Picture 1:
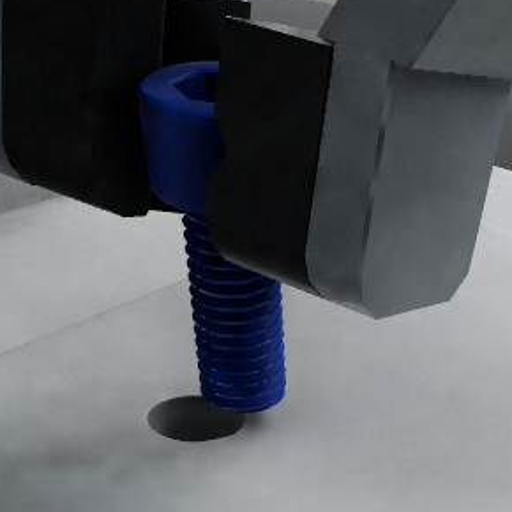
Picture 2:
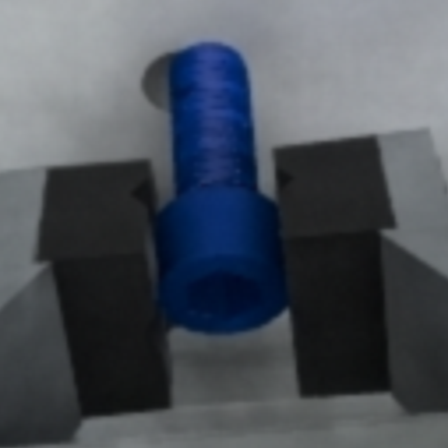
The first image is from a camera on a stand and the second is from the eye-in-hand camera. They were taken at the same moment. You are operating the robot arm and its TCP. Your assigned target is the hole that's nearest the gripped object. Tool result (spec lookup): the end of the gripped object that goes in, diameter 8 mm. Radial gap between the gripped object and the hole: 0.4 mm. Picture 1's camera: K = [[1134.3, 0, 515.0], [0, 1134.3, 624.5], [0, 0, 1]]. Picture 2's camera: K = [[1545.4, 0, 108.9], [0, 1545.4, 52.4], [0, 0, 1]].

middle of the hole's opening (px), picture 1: (196, 417)
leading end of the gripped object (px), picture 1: (244, 391)
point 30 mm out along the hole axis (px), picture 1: (178, 83)
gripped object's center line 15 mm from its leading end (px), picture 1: (232, 244)
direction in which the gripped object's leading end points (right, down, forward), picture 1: [-0.10, 0.72, 0.69]
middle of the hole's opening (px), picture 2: (184, 84)
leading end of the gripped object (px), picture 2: (208, 70)
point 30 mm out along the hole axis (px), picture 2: (187, 302)
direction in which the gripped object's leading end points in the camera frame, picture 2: [-0.01, -0.71, 0.70]
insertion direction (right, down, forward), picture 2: [0.03, -0.64, 0.76]
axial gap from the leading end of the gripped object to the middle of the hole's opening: 2 mm
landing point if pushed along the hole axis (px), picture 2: (207, 55)
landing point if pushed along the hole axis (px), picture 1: (244, 412)

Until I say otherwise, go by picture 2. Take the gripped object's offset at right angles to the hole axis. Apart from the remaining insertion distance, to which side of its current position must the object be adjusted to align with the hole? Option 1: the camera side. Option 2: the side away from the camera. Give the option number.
2

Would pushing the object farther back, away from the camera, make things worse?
No

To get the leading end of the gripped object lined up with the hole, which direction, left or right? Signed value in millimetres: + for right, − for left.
-2

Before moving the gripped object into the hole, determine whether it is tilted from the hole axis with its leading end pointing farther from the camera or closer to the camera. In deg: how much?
5.6° closer

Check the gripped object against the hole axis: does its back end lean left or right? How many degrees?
1.8° right

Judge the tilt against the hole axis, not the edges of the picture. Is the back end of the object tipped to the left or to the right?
right
